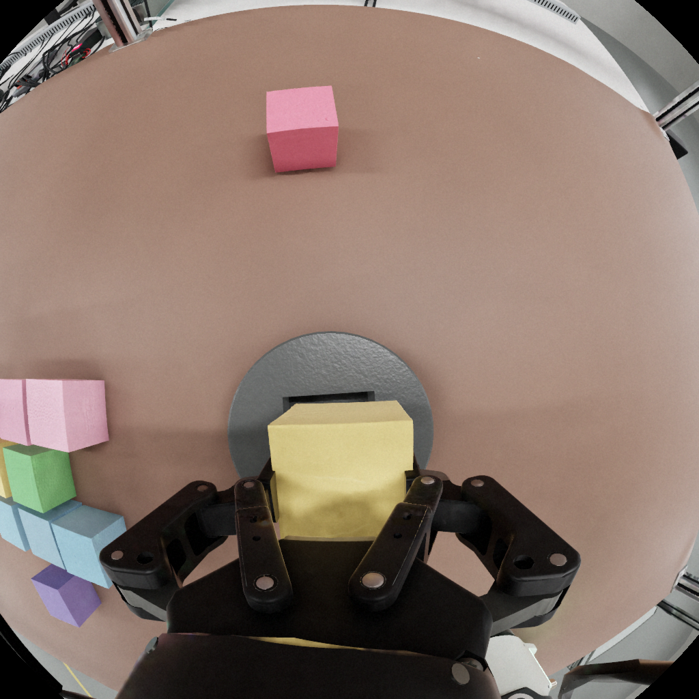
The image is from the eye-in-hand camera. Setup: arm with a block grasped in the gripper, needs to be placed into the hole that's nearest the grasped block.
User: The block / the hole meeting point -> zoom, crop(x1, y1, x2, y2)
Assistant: crop(250, 340, 480, 570)
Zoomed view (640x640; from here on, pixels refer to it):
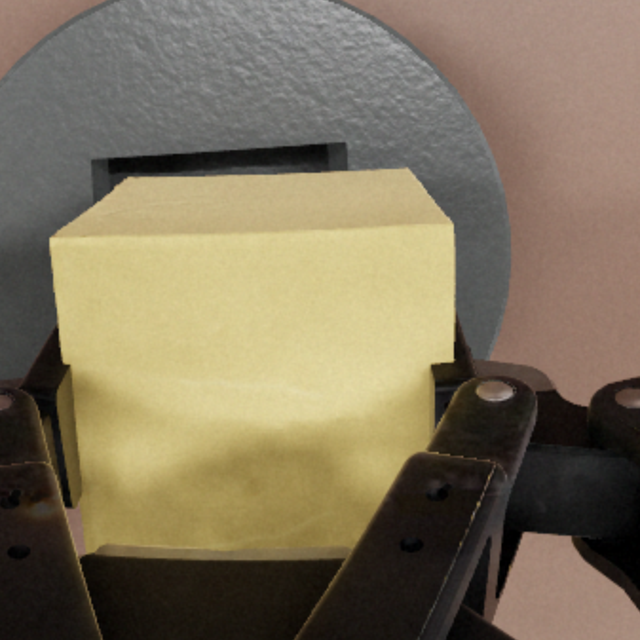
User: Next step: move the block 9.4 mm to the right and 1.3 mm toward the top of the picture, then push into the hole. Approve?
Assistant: Not yet. That move goes the wrong way. Swing the block's back end 7° to the right and 3° toward the top of the picture, pivoting on its leading end. Shift the block 9.4 mm to the left and 1.3 mm toward the top of the picture. Then slide it straight in.
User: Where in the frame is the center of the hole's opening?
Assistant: (226, 273)
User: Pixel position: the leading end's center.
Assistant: (272, 305)
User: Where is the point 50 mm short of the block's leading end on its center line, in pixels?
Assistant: (258, 395)
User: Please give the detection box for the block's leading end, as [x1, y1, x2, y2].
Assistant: [125, 167, 412, 424]
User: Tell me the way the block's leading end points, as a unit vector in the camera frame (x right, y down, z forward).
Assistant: [0.04, 0.01, 1.00]
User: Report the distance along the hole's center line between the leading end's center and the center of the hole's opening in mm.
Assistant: Unclear from nearly end-on: roughly 7 to 30 mm. A look from the side would help.
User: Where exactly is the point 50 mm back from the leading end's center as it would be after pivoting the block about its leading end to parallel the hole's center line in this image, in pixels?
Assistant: (295, 381)
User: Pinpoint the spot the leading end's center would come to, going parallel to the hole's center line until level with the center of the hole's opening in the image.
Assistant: (264, 278)
